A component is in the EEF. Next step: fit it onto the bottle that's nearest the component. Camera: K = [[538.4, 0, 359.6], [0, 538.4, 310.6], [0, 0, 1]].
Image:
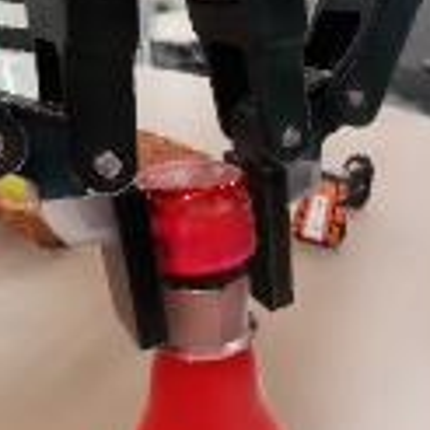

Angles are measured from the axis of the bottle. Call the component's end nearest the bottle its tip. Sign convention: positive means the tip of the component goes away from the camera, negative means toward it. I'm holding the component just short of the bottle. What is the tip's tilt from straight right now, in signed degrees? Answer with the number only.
-3
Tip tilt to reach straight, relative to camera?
3° away from the camera.
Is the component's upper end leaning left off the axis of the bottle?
yes
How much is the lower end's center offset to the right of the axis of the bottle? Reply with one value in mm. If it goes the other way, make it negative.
-0.4
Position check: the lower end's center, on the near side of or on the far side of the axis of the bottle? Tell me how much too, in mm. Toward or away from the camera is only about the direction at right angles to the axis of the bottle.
far side, 1.7 mm
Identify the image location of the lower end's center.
(199, 249)
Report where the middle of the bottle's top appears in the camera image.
(201, 267)
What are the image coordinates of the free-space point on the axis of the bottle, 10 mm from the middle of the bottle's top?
(200, 231)
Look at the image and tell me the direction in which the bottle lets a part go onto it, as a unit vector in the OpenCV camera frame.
[-0.13, 0.83, 0.54]
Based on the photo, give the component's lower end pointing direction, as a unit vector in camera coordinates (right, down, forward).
[-0.02, 0.85, 0.52]
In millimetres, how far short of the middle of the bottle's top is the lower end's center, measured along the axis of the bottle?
4.4 mm
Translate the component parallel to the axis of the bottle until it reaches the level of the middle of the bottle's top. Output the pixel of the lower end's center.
(199, 264)
